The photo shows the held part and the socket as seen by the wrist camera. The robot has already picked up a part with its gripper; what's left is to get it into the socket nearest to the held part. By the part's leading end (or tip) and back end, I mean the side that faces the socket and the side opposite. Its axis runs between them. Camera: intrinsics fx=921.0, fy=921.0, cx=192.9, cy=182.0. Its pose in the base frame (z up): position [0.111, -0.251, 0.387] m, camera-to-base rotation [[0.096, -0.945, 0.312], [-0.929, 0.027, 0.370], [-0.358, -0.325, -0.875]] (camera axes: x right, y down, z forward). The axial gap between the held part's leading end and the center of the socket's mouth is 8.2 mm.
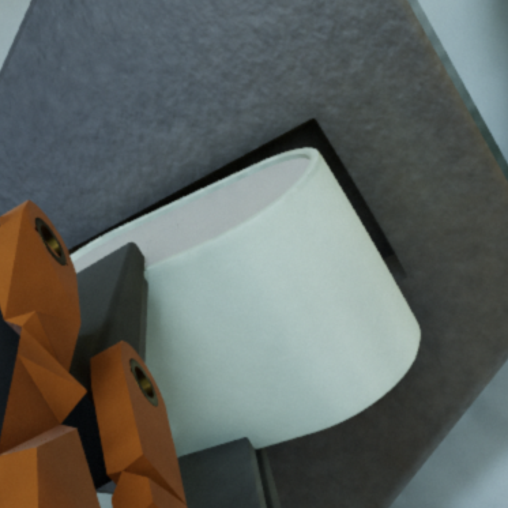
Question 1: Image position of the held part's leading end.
[233, 272]
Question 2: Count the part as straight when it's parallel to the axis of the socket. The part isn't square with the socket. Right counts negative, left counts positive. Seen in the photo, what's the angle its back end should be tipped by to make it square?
-5°
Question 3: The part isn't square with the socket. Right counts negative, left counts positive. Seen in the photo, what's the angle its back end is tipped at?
5°
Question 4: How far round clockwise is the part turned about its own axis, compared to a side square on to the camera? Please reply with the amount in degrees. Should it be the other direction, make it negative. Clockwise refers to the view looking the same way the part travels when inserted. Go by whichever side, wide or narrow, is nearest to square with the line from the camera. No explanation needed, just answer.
33
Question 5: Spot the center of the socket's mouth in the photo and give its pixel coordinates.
[218, 270]
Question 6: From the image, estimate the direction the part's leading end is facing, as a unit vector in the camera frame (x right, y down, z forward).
[0.32, -0.40, 0.86]
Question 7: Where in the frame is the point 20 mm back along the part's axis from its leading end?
[206, 319]
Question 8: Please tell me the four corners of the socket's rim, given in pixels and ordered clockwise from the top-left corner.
[41, 264], [315, 116], [410, 277], [135, 402]
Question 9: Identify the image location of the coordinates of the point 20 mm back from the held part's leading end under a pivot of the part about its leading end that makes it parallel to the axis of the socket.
[218, 312]
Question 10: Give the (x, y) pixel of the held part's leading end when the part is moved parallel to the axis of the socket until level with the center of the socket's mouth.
[239, 257]
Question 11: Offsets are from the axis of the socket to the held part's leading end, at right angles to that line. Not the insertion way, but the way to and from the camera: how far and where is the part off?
5.2 mm too close to the camera
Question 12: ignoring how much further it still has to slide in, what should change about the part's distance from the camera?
make it farther
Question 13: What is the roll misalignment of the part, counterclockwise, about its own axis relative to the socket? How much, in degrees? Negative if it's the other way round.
-1
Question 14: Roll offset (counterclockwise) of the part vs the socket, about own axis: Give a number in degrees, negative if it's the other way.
-1
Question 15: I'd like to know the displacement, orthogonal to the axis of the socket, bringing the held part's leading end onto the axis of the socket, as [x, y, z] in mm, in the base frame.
[-2.8, 5.4, -1.2]
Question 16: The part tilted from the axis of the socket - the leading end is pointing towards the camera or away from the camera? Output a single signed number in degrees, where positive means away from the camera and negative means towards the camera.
-8
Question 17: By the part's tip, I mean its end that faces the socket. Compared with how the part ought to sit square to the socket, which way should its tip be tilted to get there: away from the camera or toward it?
Away from the camera
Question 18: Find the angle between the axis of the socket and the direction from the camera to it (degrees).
26
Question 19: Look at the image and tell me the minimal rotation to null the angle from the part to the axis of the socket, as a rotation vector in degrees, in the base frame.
[6, 4, 5]
